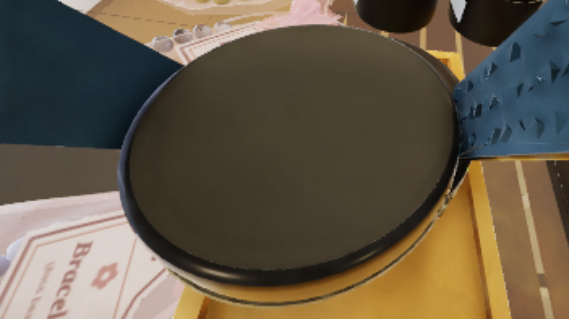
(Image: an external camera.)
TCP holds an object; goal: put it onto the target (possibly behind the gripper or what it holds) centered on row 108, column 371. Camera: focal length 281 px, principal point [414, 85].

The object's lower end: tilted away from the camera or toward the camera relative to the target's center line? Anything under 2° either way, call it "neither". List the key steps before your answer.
Lower end at [319, 133]
10 mm back along its center line: [315, 106]
If it were straight, that would be at [314, 111]
The difference has a component of 5.2 px away from the camera
At about 3.9 px/mm, that's 5.2 / 3.9 = 1.3 mm
Its tail end leans asin(1.3 / 10) = 7° that way, so its lower end points toward the camera
So: toward
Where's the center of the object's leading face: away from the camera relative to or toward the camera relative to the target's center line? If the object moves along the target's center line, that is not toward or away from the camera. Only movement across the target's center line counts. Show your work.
Lower end at [319, 133], target at [371, 108]
Gap along the axis ≈ 7.0 mm
Pushed straight on, it lands at [322, 145]
Its miss has a component of 33.6 px toward the camera
Scale that way ≈ 3.15 px/mm
Offset = 33.6 / 3.15 = 10.7 mm
So: toward
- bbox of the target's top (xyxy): [248, 32, 477, 227]
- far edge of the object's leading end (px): [322, 47]
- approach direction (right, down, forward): [-0.16, 0.60, 0.78]
